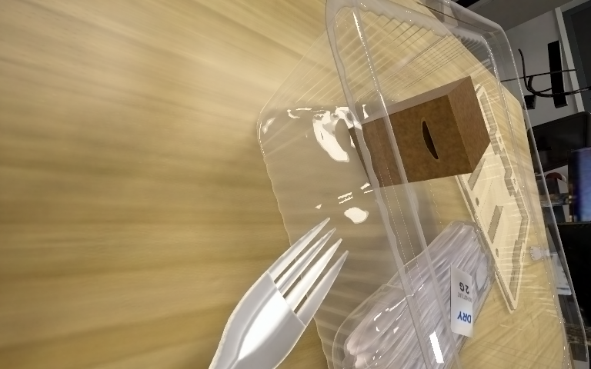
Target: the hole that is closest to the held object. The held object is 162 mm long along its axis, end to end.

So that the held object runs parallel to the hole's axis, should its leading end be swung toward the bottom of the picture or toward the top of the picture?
Down
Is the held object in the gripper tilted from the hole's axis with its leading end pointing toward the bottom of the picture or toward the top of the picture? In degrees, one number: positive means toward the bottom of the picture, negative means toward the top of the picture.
-6
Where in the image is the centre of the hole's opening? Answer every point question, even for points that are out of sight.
[428, 140]
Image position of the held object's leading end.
[339, 233]
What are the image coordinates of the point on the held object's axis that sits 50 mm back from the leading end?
[256, 335]
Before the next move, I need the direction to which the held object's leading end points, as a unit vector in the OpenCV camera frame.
[0.59, -0.53, 0.61]
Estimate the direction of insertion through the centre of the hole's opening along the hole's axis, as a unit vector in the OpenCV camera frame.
[0.61, -0.43, 0.66]
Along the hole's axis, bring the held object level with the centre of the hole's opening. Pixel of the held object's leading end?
[429, 140]
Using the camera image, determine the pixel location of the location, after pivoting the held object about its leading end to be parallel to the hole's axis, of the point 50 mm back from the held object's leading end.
[251, 323]
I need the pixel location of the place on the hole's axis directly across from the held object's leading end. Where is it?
[338, 234]
